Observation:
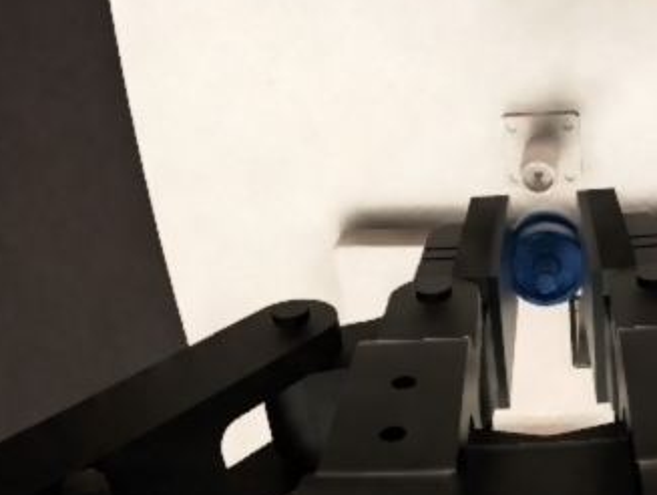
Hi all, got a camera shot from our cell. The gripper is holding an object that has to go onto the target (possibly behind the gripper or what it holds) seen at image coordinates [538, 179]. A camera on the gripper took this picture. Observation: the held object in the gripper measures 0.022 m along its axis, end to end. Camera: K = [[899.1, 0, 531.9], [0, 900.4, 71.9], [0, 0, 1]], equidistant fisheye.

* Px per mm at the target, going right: 4.8
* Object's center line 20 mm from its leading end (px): [547, 277]
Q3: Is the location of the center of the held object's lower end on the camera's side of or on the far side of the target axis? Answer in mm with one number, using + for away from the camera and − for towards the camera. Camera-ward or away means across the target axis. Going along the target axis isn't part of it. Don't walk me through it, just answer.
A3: 1.9
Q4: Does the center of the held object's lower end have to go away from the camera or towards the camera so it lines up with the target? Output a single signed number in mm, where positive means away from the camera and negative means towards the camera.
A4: -1.9
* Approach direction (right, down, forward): [0.06, -0.31, 0.95]
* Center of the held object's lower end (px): [546, 245]
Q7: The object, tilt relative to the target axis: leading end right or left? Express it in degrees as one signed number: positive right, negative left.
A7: -1
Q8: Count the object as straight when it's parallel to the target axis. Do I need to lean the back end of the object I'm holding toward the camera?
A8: No.
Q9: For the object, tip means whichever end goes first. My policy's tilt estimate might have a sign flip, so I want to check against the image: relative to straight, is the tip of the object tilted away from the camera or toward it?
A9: The tip is tilted away from the camera.
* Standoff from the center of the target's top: 24.5 mm
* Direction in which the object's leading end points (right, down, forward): [0.01, -0.08, 1.00]
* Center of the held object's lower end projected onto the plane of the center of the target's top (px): [552, 188]
